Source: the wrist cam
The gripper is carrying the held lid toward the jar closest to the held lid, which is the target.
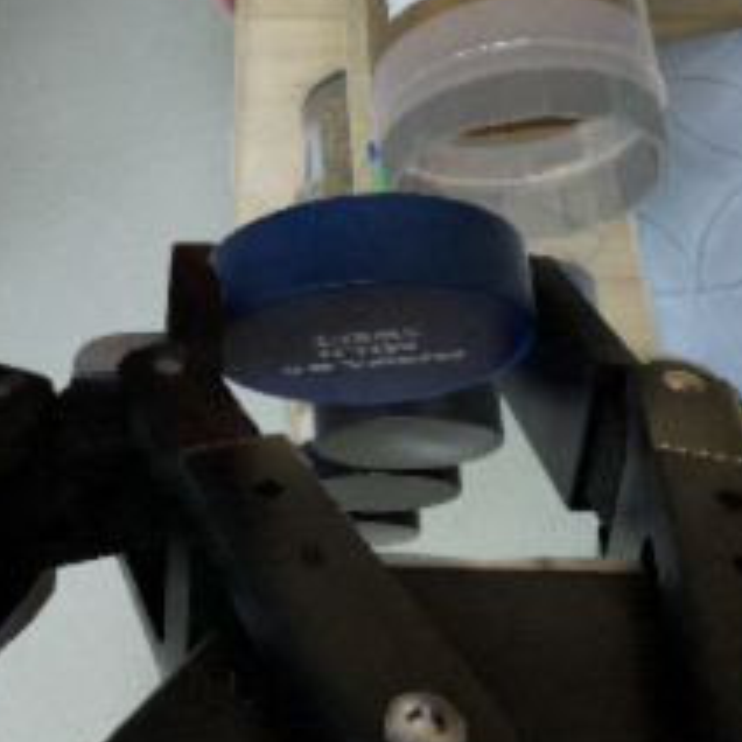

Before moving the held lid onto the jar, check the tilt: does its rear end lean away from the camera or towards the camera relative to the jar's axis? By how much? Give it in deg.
1° towards

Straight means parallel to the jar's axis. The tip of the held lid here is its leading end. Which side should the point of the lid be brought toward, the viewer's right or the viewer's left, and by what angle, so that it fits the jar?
The viewer's right, 2°

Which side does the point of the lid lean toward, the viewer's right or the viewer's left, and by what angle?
The viewer's left, 2°
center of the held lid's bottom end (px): (361, 270)
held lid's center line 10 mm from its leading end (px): (368, 331)
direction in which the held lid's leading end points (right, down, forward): [0.00, -0.85, 0.52]
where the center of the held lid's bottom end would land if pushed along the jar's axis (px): (356, 197)
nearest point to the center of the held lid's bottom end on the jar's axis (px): (536, 259)
